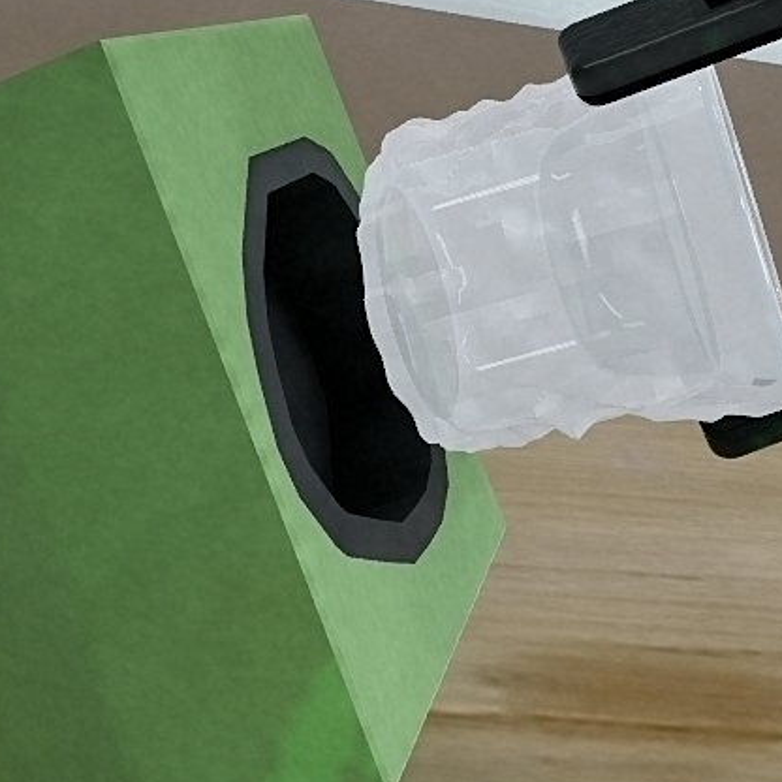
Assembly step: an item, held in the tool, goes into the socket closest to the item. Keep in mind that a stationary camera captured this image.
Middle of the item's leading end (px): (409, 292)
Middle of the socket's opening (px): (349, 345)
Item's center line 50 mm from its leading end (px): (713, 210)
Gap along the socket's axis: 9.6 mm
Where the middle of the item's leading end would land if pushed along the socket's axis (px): (355, 312)
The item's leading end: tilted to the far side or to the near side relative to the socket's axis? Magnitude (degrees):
Near side, 2.0 degrees
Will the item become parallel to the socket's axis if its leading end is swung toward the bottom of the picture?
Yes
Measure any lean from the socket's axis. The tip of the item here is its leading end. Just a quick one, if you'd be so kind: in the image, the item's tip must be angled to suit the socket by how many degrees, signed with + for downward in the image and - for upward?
+4.6°
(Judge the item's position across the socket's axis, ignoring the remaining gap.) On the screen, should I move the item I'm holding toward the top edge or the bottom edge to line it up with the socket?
bottom
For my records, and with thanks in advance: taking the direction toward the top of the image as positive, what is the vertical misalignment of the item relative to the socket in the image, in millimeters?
+4.5 mm
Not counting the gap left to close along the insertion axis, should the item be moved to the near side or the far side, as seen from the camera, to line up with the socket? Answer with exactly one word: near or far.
near
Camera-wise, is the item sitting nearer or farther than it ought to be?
farther
